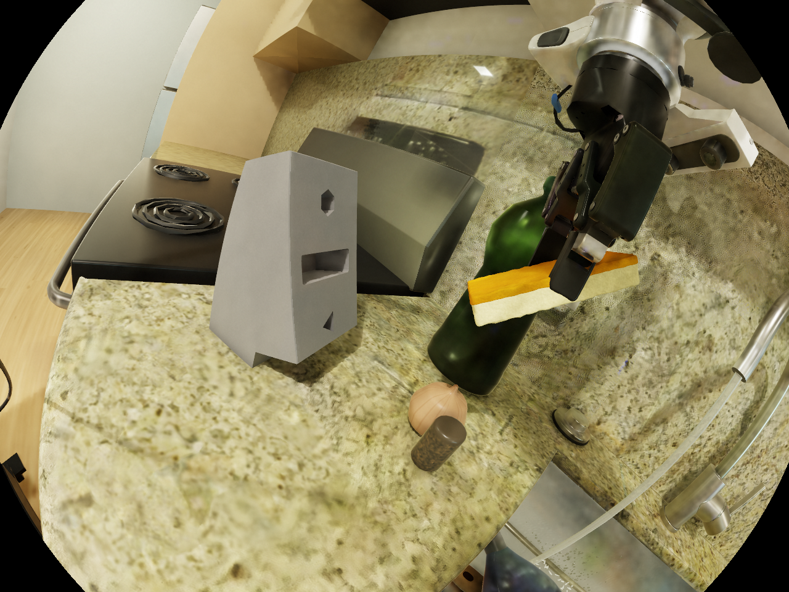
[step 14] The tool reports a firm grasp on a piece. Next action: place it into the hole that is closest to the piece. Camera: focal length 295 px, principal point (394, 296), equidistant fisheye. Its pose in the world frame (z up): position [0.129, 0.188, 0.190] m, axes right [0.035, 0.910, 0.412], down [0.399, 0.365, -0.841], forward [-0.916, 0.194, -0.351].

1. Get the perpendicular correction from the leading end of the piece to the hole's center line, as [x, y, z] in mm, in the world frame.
[-8.0, -4.2, 15.4]
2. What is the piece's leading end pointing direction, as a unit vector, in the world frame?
[-0.19, -0.72, -0.67]
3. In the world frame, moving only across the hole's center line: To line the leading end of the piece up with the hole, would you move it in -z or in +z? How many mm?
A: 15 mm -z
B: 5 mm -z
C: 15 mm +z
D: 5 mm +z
C
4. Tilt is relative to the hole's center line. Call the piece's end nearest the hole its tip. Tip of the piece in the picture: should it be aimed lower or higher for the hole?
higher
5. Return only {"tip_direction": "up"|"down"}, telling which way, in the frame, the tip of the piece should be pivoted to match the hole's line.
{"tip_direction": "up"}
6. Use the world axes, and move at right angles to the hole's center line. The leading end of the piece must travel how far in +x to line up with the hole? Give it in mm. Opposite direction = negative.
-8
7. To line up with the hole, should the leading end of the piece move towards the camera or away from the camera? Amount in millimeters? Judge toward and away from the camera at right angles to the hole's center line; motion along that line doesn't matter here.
away, 2 mm
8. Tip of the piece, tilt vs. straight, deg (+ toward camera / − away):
4°
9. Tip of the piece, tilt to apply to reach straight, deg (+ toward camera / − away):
-4°
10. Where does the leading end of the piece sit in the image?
(470, 300)
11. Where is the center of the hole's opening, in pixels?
(328, 264)
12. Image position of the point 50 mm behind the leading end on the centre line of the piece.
(537, 284)
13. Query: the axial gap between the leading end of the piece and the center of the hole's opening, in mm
119 mm
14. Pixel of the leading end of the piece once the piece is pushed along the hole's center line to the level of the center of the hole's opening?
(324, 285)
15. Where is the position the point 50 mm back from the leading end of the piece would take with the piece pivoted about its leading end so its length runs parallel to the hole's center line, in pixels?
(539, 307)
